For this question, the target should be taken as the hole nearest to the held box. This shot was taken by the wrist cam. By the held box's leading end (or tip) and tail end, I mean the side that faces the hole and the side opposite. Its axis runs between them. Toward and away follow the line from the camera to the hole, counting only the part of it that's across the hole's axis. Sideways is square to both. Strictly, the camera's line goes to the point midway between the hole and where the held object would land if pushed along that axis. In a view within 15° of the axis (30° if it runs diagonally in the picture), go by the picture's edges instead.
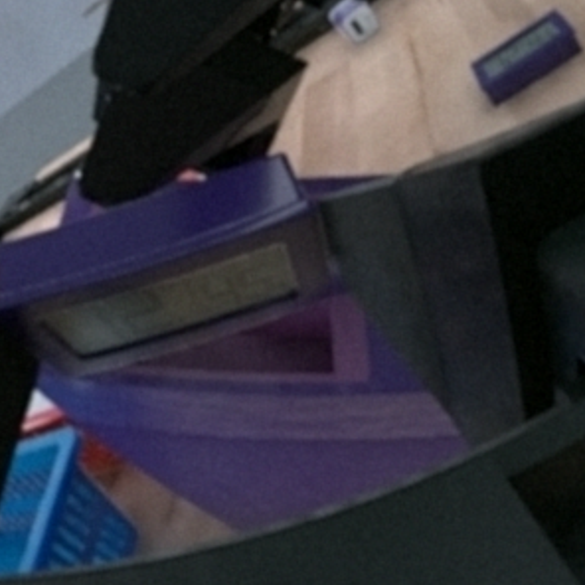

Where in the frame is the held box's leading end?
(189, 313)
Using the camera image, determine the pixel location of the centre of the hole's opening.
(204, 335)
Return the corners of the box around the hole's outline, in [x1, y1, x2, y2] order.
[74, 295, 337, 373]
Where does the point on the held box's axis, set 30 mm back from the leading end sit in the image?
(141, 238)
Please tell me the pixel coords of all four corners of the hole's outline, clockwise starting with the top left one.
(90, 295), (337, 303), (335, 373), (74, 358)
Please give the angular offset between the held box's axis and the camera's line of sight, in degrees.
29.5°
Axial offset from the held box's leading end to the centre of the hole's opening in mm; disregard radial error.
19 mm
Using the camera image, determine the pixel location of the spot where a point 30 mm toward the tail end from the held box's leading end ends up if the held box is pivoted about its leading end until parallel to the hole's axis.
(155, 235)
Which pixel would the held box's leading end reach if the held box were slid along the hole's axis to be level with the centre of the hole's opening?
(206, 348)
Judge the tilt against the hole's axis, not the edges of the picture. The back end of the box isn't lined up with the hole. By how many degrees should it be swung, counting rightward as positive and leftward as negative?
+4.5°
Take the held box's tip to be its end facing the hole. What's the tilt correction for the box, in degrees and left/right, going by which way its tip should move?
4.5° left
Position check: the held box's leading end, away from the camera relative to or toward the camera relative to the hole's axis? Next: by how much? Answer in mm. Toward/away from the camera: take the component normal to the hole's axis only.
toward, 3 mm
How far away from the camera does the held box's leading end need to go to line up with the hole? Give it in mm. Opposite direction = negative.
+3
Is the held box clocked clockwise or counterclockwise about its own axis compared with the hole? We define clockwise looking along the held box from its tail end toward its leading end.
counterclockwise
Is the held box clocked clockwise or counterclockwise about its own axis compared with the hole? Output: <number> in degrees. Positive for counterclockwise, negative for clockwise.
+20.2
